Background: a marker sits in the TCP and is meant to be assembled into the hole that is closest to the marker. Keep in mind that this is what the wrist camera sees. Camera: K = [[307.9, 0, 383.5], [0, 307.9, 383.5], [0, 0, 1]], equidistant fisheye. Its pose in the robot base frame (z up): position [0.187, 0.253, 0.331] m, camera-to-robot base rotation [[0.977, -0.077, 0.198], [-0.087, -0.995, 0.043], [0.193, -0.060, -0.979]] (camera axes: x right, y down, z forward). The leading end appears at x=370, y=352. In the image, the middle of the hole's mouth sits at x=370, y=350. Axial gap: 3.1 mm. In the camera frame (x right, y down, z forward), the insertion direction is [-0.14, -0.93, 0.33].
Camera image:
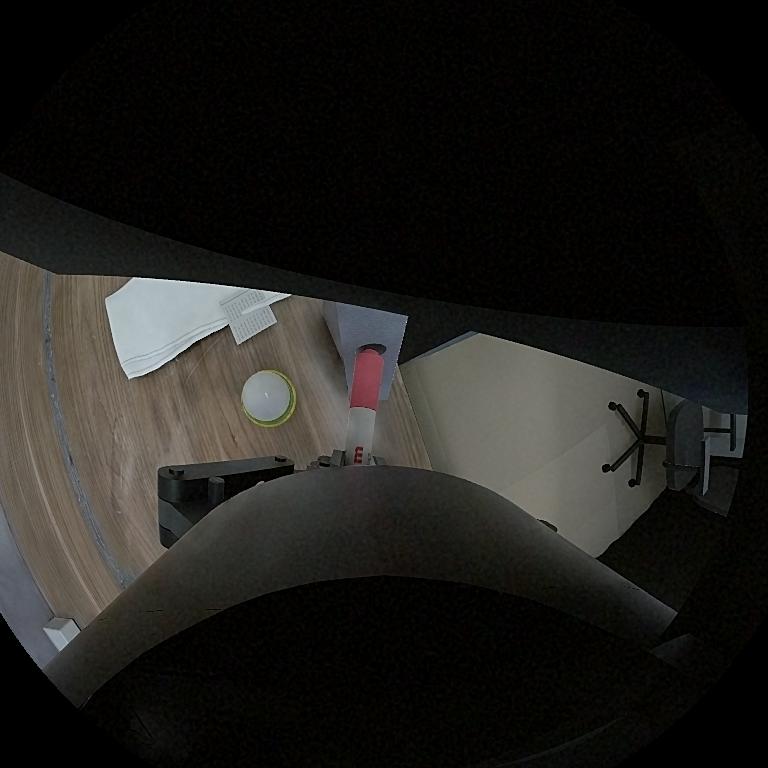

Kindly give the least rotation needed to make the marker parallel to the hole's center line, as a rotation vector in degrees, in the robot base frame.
[-2, 4, 13]
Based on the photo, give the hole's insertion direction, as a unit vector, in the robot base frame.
[0.00, 0.96, -0.29]
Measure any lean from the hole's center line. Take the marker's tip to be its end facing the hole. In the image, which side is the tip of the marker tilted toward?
Right
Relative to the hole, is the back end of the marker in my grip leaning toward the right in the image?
No
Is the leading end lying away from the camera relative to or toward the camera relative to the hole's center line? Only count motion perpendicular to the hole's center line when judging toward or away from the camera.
toward
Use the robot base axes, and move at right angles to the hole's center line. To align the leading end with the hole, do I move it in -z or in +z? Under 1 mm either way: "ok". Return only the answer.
-z
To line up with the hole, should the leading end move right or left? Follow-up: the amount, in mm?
0.2 mm right
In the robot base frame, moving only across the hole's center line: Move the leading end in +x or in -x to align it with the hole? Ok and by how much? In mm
1.0 mm +x
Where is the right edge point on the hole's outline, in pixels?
x=386, y=348
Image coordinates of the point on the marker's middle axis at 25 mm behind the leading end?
x=365, y=389
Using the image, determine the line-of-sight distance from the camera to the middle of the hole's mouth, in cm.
20.2 cm
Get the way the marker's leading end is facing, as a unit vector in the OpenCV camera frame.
[0.11, -0.93, 0.34]
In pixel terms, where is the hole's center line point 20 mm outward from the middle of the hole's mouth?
x=374, y=379
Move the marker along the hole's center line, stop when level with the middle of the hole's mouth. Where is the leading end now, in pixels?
x=370, y=348
